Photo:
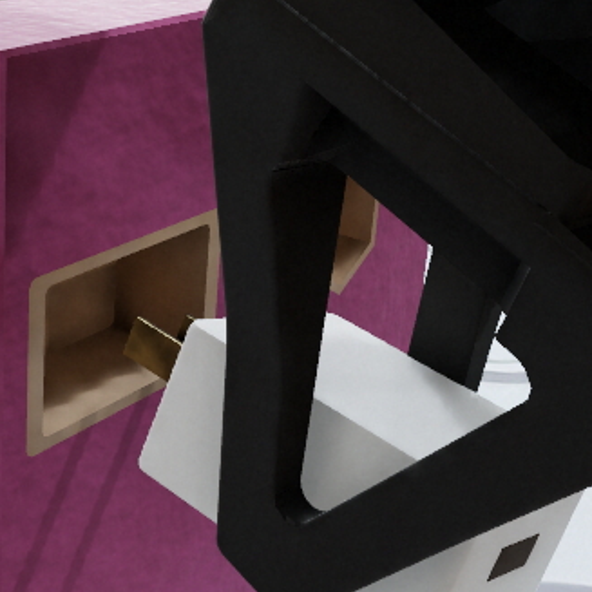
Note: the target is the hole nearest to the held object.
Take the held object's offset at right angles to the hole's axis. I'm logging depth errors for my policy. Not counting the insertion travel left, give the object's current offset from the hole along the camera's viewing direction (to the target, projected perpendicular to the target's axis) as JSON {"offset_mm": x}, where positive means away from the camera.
{"offset_mm": 5.2}
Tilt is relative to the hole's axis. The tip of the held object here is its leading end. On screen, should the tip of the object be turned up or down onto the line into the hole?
down
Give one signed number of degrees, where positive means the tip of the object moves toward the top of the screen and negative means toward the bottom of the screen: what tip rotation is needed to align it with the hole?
-10
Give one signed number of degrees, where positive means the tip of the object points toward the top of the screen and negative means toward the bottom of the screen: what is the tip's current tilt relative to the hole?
10
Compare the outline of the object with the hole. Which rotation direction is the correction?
Counterclockwise
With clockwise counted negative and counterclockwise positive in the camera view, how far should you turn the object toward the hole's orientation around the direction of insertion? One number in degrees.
+15°
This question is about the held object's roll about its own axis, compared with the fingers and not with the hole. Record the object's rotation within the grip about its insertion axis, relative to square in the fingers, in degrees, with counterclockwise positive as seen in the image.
-10°
